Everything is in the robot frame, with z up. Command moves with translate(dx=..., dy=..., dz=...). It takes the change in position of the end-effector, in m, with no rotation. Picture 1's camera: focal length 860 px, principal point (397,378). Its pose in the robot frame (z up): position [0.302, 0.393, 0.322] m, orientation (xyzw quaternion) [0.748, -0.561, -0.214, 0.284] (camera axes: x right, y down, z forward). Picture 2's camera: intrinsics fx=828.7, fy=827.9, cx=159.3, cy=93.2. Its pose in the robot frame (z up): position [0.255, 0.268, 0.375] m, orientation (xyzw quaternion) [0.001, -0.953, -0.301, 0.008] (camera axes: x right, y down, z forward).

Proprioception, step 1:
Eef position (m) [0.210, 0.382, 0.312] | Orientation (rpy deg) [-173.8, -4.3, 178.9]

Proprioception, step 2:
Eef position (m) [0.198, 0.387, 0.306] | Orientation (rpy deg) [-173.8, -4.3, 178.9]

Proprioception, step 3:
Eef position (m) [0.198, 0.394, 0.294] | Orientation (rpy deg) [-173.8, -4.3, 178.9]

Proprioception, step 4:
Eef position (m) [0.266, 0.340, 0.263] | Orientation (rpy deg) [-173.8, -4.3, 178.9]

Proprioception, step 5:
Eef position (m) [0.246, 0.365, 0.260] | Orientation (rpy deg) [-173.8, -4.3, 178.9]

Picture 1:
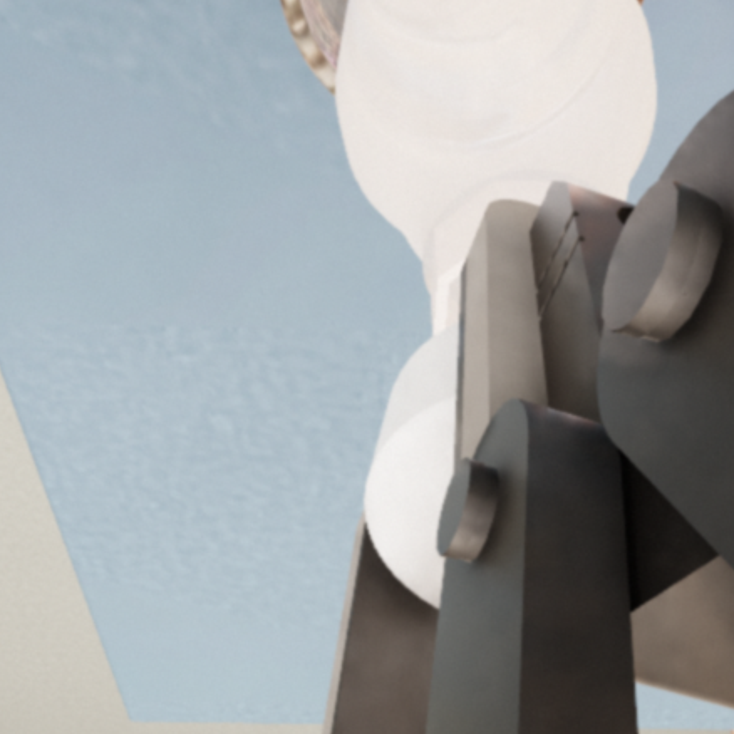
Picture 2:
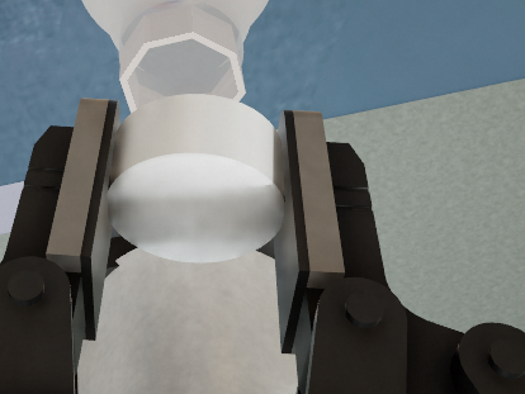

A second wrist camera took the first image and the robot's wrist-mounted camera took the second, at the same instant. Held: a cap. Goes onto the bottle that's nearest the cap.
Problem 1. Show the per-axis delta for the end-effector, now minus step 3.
[0.048, -0.029, -0.034]

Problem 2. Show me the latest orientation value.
[-173.8, -4.3, 178.9]
